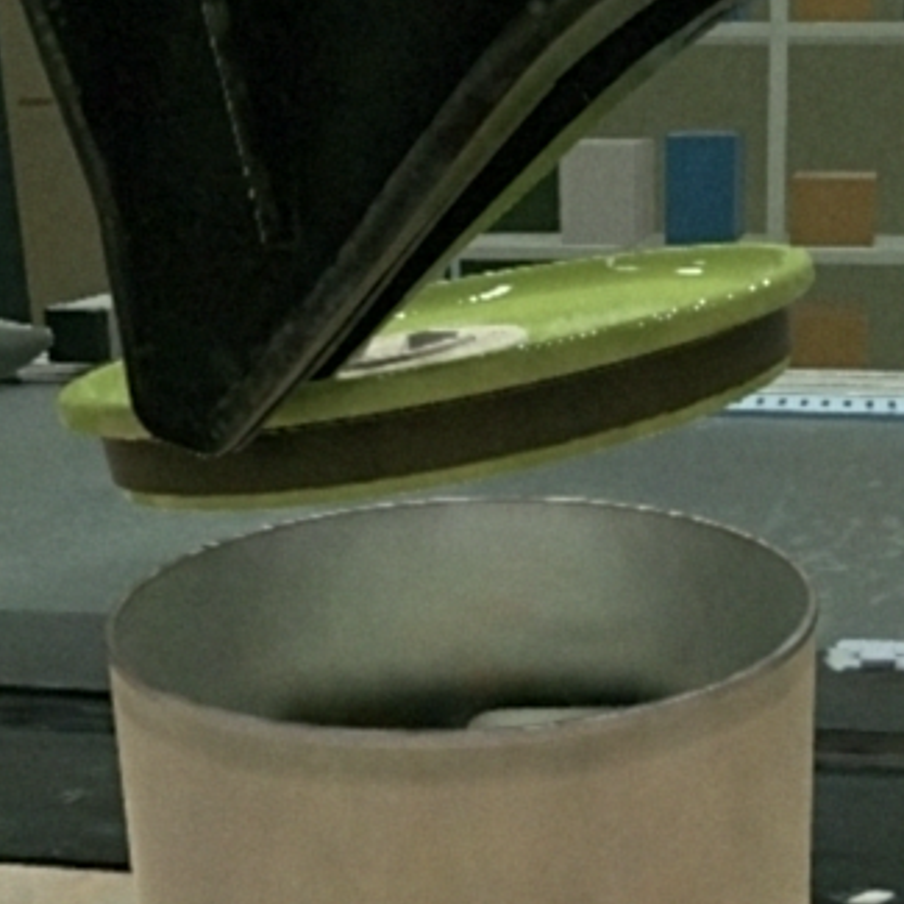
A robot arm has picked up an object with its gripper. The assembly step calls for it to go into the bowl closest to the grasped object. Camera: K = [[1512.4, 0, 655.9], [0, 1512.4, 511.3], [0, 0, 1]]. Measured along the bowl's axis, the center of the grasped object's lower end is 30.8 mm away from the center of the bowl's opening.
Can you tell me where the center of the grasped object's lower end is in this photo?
(461, 412)
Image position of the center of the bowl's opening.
(470, 595)
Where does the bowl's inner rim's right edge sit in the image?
(800, 581)
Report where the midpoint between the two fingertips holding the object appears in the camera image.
(276, 441)
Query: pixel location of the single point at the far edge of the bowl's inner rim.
(467, 508)
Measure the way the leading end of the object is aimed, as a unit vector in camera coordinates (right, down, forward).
[0.17, 0.95, 0.25]
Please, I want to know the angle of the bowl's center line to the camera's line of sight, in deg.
71.8
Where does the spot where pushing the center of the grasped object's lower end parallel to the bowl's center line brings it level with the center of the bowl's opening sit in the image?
(468, 594)
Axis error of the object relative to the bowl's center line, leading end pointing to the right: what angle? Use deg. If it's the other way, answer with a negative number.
9.5
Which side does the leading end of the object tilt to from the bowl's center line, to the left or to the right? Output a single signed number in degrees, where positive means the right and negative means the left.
9.5
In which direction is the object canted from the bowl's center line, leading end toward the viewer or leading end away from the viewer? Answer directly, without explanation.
toward
